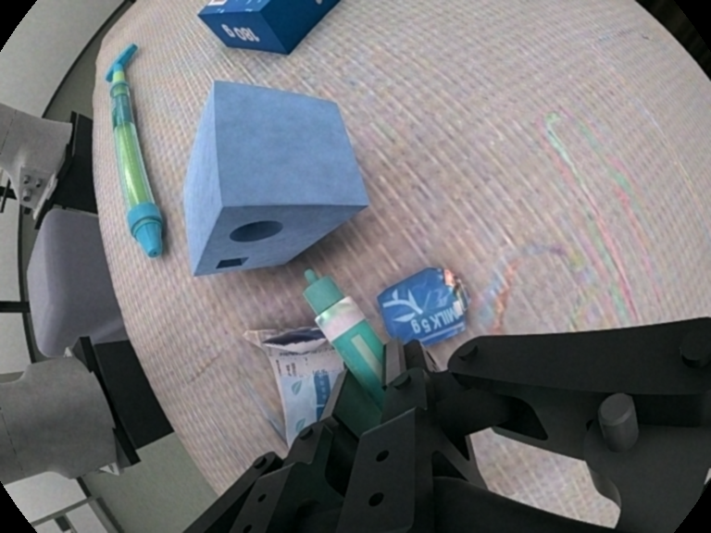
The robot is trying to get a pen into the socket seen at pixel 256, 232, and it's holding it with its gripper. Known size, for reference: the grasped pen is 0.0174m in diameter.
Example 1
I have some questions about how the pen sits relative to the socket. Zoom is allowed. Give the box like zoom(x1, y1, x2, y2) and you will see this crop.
zoom(210, 160, 440, 390)
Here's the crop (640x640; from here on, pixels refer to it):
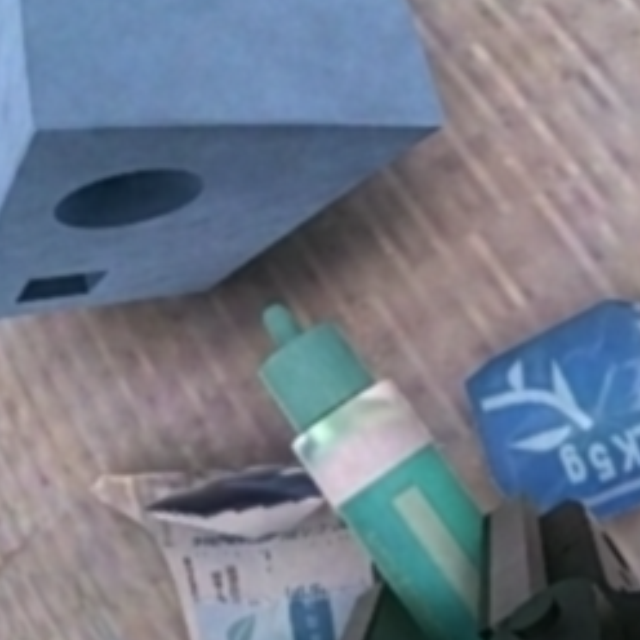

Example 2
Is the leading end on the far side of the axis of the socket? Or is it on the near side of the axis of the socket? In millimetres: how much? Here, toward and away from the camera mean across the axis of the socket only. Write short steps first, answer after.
Leading end at x=269, y=306, socket at x=129, y=200
Gap along the axis ≈ 18.0 mm
Pushed straight in, it lands at x=242, y=194
Its miss has a component of 19.4 px to the far side
Scale that way ≈ 2.14 px/mm
Offset = 19.4 / 2.14 = 9.1 mm
So: far side, 9.1 mm

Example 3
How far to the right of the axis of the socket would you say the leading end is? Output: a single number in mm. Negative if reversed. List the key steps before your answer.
Leading end at x=269, y=306, socket at x=129, y=200
Gap along the axis ≈ 18.0 mm
Pushed straight in, it lands at x=242, y=194
Its miss has a component of 111.5 px right
Scale that way ≈ 6.74 px/mm
Offset = 111.5 / 6.74 = 16.5 mm
So: 16.5

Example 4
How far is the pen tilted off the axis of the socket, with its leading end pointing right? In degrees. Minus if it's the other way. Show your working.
Leading end at x=269, y=306
50 mm back along its center line: x=464, y=587
If it were straight, that would be at x=359, y=629
The difference has a component of 106.8 px right
At about 6.82 px/mm, that's 106.8 / 6.82 = 15.7 mm
Its rear end leans asin(15.7 / 50) = 18° that way, so its leading end points left
So: -18

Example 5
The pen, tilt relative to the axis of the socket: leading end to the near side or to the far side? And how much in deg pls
far side, 8°

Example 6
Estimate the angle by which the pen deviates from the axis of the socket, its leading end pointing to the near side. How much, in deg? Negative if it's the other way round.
-8

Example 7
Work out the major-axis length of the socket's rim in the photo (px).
154 px

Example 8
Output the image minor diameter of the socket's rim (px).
51 px

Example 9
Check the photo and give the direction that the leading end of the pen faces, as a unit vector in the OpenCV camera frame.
[-0.57, -0.80, 0.18]

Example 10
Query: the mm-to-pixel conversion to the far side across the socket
2.4
